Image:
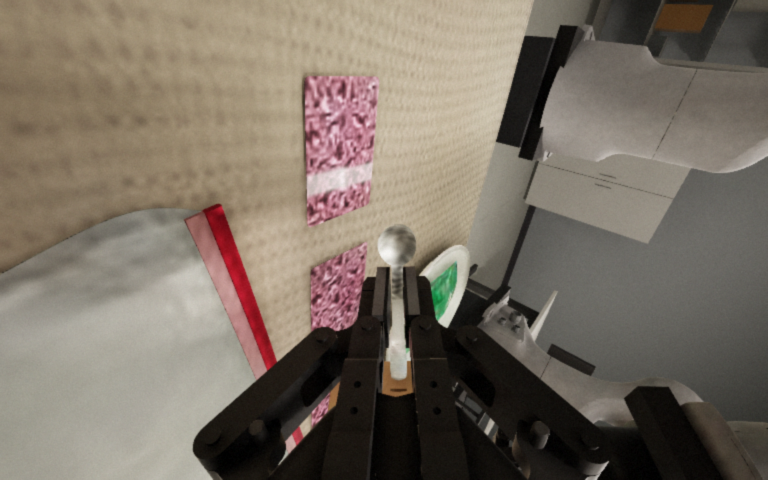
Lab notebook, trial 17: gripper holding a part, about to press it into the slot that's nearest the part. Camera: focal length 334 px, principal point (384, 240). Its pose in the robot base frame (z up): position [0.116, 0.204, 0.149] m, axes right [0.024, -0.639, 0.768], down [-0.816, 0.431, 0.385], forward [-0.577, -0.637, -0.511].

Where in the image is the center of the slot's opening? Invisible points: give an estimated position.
(398, 390)
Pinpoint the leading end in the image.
(398, 379)
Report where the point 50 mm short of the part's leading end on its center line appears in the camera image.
(398, 354)
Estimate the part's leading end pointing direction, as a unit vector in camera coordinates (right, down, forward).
[0.04, 0.67, 0.74]
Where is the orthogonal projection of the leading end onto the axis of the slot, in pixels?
(398, 383)
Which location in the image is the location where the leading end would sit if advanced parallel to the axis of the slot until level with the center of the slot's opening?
(399, 385)
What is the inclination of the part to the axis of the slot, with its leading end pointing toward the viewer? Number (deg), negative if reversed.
-7
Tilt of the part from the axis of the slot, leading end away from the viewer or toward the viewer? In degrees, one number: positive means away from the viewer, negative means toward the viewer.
+7
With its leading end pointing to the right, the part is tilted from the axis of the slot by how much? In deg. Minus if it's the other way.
-1
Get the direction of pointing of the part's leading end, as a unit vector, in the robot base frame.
[-0.98, -0.20, -0.09]
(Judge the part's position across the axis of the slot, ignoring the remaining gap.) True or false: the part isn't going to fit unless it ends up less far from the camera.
True
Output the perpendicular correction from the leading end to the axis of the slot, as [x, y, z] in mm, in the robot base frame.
[-0.4, 3.3, 1.9]
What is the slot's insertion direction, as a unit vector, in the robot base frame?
[-0.99, -0.13, 0.00]
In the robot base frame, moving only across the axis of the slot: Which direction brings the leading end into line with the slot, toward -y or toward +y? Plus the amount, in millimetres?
+y, 3.3 mm
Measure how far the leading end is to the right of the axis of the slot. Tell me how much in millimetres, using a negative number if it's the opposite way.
+0.8
